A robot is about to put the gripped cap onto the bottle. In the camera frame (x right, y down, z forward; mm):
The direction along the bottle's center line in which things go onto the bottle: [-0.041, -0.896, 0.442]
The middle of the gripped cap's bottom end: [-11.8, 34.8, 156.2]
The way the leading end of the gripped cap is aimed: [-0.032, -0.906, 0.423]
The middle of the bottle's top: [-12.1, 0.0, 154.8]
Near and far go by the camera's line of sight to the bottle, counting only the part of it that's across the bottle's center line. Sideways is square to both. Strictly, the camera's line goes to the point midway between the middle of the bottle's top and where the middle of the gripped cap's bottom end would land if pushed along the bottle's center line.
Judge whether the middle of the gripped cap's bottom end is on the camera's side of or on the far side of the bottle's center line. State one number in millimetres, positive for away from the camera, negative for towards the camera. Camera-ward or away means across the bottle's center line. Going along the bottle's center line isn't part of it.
17
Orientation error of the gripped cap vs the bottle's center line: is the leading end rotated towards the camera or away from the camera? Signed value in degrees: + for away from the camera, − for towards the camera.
-1
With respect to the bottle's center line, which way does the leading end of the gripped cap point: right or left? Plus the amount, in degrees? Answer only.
0°
